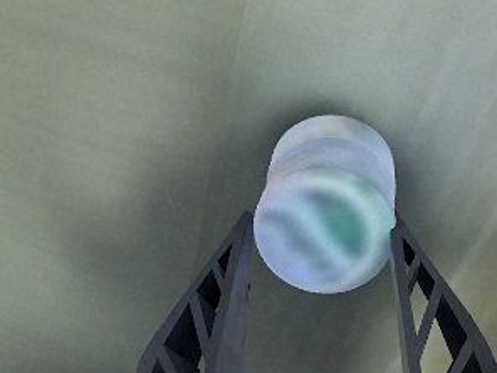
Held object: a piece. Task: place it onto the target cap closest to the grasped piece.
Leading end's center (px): (328, 208)
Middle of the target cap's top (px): (330, 194)
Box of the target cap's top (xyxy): [266, 138, 394, 244]
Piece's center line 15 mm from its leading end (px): (323, 235)
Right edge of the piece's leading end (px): (393, 215)
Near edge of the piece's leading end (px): (334, 146)
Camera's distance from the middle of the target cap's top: 13.8 cm
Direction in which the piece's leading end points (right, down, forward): [0.10, -0.20, 0.97]
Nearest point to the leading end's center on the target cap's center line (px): (328, 209)
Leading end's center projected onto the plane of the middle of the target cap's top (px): (329, 193)
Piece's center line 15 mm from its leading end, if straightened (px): (324, 247)
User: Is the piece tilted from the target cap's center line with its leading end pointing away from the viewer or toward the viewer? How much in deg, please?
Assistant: Away, 12°
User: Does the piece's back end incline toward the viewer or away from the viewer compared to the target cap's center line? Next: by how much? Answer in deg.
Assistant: Toward, 12°
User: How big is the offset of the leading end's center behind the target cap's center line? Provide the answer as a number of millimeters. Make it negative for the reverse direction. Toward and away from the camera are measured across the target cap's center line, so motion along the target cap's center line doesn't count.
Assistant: -0.3
